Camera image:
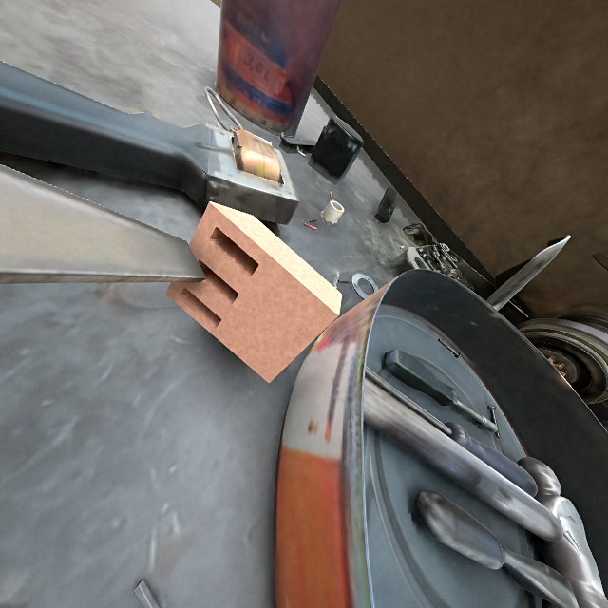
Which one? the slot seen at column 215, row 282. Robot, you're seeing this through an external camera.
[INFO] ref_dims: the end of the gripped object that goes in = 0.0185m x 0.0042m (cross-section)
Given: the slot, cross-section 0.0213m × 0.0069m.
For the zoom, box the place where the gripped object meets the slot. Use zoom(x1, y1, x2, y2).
zoom(0, 90, 340, 430)
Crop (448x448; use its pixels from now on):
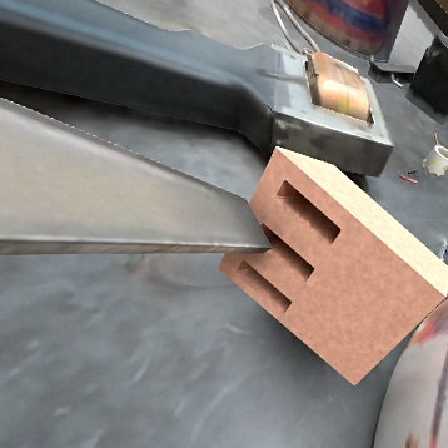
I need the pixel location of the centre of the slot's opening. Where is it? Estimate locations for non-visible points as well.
(283,253)
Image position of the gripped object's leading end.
(253,226)
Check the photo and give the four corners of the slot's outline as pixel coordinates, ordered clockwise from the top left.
(262,222), (315,268), (304,284), (253,239)
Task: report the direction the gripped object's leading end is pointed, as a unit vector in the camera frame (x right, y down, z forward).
[0.06, -0.09, 0.99]
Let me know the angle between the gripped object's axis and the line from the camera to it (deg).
35
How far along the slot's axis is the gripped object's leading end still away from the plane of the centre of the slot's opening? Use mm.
2.5 mm
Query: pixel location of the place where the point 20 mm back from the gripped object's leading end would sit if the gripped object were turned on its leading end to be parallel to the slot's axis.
(181,232)
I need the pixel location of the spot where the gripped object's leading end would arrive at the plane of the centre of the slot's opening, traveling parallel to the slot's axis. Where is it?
(260,225)
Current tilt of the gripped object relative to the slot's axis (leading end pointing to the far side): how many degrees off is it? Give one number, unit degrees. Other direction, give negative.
+12
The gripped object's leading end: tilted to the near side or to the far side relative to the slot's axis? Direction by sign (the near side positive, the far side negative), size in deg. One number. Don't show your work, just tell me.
-12
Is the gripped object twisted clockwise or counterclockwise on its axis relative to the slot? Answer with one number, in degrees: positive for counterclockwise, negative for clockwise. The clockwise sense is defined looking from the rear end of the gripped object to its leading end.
-21
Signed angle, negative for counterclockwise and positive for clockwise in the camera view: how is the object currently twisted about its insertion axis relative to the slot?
21°
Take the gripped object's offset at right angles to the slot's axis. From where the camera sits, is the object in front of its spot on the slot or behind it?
behind
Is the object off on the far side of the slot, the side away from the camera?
Yes
